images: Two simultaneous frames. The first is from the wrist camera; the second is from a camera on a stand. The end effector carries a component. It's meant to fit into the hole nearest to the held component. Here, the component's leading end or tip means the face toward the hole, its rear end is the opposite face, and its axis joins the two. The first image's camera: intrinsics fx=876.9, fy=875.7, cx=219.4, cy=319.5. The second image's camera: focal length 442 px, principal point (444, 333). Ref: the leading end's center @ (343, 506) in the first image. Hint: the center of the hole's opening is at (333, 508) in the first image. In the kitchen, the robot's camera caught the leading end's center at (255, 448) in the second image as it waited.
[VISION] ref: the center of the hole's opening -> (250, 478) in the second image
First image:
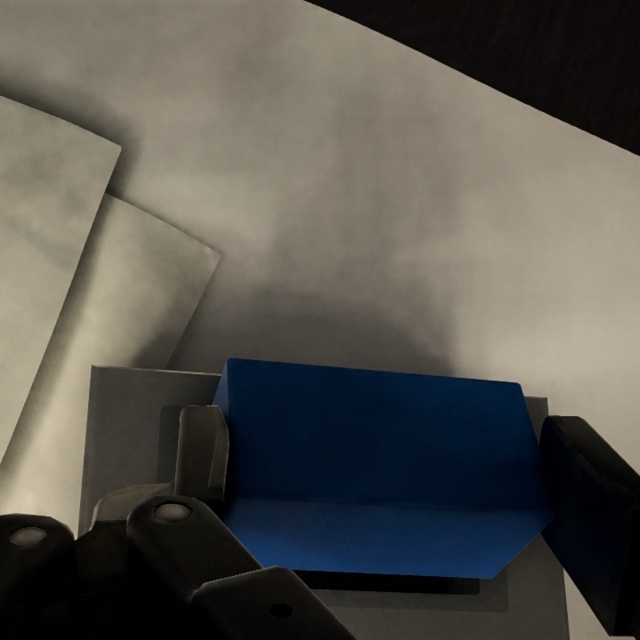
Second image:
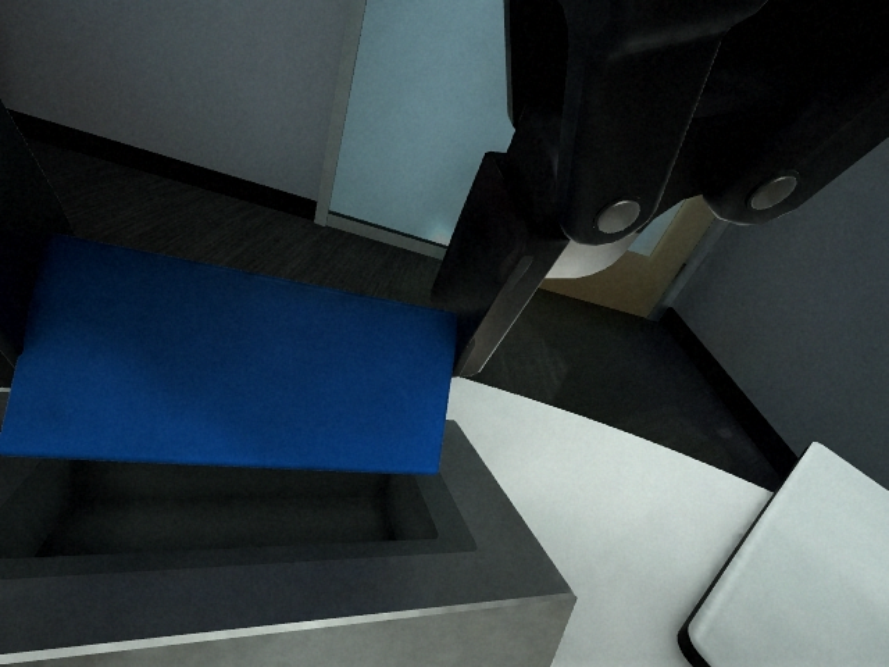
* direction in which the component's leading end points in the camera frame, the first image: [-0.19, 0.62, 0.76]
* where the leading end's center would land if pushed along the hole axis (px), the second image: (250, 480)
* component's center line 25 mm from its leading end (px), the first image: (383, 443)

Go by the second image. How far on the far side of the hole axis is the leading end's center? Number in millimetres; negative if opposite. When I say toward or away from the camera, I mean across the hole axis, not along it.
-0.5

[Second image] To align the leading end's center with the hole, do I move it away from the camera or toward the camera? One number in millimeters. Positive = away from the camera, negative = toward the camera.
0.5
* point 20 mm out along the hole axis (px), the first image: (363, 495)

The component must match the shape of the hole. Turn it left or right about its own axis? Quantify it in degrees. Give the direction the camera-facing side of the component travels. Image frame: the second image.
0 deg

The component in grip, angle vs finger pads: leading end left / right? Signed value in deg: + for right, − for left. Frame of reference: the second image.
-9

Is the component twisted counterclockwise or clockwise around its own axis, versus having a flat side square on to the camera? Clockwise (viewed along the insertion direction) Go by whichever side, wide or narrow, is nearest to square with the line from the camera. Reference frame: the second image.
counterclockwise
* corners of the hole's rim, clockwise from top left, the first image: (188, 421), (470, 439), (480, 595), (182, 584)
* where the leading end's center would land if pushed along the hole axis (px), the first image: (334, 510)
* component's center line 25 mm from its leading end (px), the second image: (279, 308)
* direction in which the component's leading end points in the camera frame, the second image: [-0.14, 0.99, -0.09]

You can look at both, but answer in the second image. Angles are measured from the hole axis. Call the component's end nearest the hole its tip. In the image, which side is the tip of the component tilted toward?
Left

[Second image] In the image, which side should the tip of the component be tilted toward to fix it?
Right
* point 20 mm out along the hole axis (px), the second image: (265, 377)

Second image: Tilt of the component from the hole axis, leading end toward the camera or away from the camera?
toward
